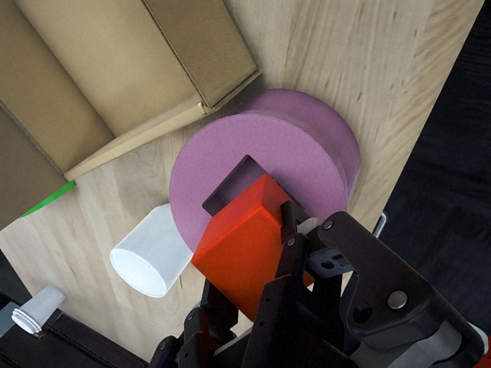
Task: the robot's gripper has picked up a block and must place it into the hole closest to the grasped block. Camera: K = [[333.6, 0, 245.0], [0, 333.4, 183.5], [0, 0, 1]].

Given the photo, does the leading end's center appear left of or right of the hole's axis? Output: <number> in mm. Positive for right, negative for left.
10.9

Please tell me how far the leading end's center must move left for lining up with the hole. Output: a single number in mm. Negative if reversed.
10.9

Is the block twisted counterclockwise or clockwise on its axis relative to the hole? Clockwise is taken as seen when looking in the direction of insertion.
Clockwise

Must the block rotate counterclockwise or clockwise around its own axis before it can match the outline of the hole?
Counterclockwise

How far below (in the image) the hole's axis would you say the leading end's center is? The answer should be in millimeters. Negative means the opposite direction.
7.3

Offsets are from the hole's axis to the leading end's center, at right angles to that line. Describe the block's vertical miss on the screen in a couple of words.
Too far down

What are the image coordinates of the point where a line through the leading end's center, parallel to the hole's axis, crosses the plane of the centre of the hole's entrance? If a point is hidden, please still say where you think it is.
(266, 219)

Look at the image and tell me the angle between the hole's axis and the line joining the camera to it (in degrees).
26.6°

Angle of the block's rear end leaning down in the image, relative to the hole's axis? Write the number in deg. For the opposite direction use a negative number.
1.4

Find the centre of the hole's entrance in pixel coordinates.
(250, 207)

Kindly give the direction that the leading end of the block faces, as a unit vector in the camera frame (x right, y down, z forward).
[0.11, -0.32, 0.94]

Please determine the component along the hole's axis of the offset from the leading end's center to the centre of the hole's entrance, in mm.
7.6 mm

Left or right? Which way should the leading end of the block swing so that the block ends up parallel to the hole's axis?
Right

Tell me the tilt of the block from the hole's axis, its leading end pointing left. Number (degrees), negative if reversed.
10.7
